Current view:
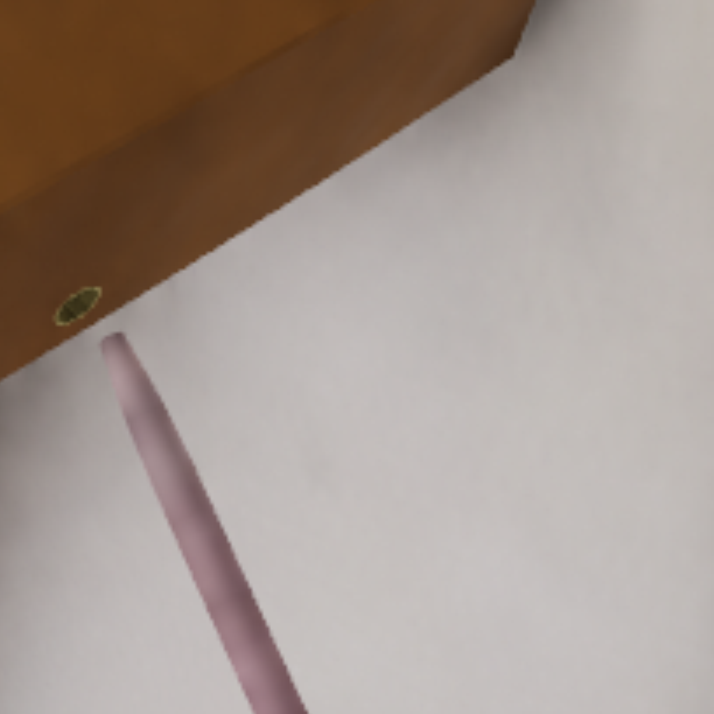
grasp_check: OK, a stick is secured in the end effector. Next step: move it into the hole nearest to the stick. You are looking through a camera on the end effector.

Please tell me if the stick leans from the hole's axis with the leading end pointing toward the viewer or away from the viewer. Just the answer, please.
toward

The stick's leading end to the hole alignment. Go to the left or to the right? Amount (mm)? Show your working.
Leading end at (111, 338), hole at (77, 306)
Gap along the axis ≈ 5.0 mm
Pushed straight in, it lands at (81, 301)
Its miss has a component of 5.8 px to the right
Scale that way ≈ 10.25 px/mm
Offset = 5.8 / 10.25 = 0.6 mm
Answer: left, 0.6 mm

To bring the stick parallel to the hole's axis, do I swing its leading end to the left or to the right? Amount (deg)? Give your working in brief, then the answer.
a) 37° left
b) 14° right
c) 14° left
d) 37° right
Leading end at (111, 338)
30 mm back along its center line: (240, 625)
If it were straight, that would be at (309, 579)
The difference has a component of 83.2 px to the left
At about 11.28 px/mm, that's 83.2 / 11.28 = 7.4 mm
Its rear end leans asin(7.4 / 30) = 14° that way, so its leading end points to the right
Answer: c
